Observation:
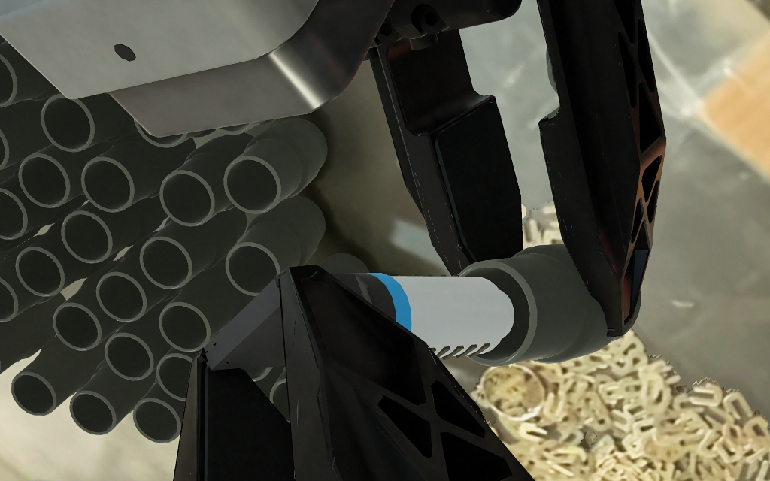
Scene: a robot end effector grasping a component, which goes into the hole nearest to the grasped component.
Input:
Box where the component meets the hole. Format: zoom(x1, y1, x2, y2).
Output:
zoom(380, 180, 630, 430)
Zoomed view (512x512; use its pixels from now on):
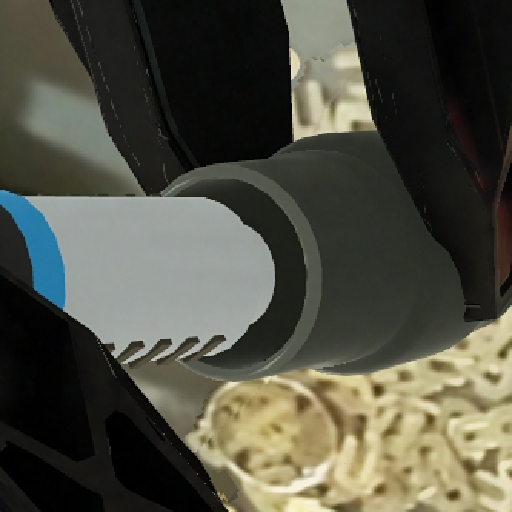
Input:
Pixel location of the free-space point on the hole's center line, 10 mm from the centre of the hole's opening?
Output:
(161, 284)
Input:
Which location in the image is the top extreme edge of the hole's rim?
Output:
(202, 178)
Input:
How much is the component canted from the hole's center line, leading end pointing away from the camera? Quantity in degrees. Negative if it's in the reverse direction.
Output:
-7
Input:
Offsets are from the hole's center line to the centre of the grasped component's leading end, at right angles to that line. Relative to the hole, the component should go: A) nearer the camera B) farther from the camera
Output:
B
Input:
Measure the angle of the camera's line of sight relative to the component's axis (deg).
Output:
39
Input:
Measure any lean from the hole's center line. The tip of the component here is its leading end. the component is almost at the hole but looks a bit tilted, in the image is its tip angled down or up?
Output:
its tip is angled down.
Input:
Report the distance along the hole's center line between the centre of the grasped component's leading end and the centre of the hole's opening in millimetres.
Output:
2 mm
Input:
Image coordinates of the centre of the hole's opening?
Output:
(219, 274)
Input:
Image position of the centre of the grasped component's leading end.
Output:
(232, 275)
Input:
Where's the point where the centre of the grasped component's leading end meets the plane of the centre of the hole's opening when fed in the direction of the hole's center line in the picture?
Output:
(243, 273)
